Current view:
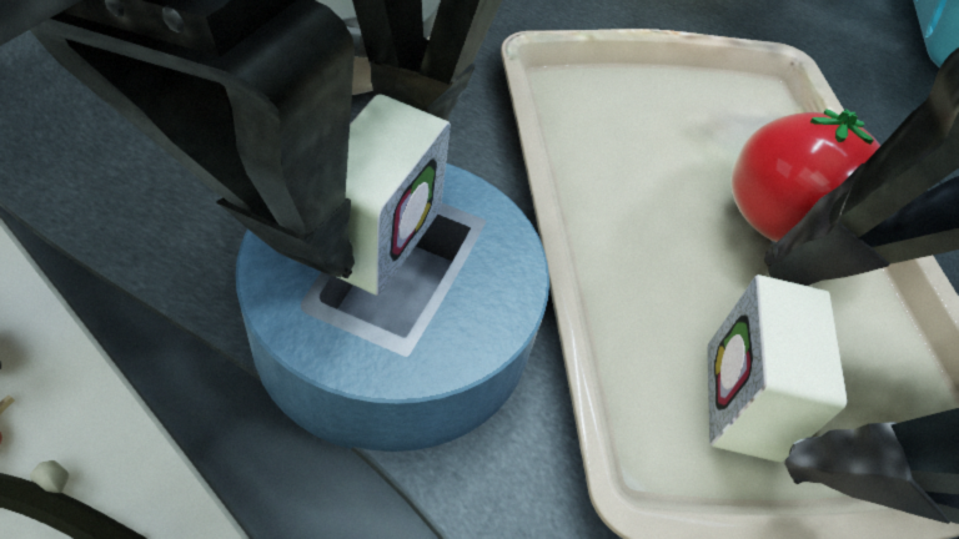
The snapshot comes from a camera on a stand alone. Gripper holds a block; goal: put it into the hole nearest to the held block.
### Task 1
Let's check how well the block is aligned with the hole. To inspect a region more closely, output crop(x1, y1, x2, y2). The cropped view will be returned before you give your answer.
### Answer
crop(190, 100, 480, 390)
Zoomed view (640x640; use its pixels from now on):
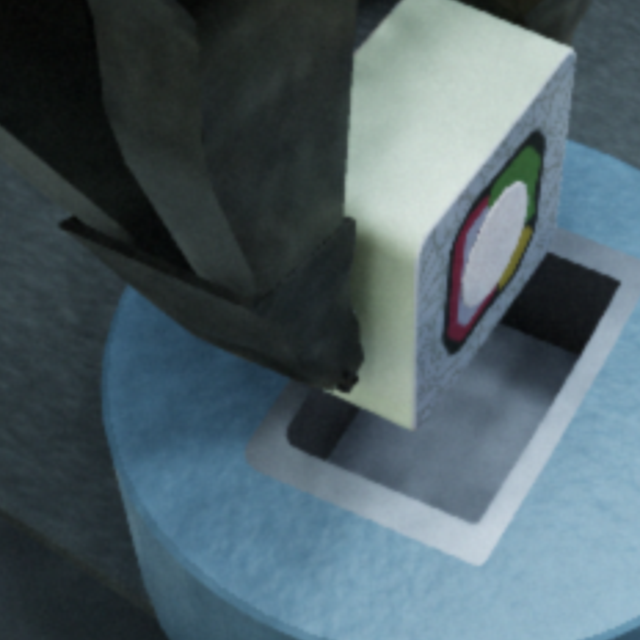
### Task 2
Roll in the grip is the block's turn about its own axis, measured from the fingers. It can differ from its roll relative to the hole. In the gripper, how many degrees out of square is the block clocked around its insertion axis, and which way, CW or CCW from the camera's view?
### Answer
5° CCW
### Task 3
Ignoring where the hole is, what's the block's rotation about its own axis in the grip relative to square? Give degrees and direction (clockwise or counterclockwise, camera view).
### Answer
5° counterclockwise
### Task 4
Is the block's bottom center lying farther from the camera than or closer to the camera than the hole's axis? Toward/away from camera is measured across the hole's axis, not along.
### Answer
Farther
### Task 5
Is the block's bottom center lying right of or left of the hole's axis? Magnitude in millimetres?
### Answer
Left, 5.7 mm
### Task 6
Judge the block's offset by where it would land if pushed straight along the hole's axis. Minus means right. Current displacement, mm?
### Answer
5.7 mm
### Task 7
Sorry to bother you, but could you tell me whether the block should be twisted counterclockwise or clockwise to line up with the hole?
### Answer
Counterclockwise
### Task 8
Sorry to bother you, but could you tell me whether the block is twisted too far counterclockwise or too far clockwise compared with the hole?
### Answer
Clockwise
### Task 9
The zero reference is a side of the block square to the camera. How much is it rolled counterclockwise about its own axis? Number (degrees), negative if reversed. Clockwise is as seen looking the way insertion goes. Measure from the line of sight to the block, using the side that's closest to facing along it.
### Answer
-28
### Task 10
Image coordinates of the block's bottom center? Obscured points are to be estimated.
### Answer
[414, 304]
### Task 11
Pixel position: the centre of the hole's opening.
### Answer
[458, 356]
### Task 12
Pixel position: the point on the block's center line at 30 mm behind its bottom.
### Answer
[419, 135]
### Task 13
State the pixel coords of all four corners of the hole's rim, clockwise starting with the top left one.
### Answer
[439, 208], [623, 281], [481, 528], [274, 439]
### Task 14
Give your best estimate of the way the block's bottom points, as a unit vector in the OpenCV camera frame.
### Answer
[-0.13, 0.60, 0.79]
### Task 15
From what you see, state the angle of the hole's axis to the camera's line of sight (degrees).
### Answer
38 deg
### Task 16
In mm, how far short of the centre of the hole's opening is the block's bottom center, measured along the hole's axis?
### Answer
2.3 mm
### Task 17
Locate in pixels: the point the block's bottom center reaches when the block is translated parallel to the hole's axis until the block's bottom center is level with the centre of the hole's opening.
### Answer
[414, 316]
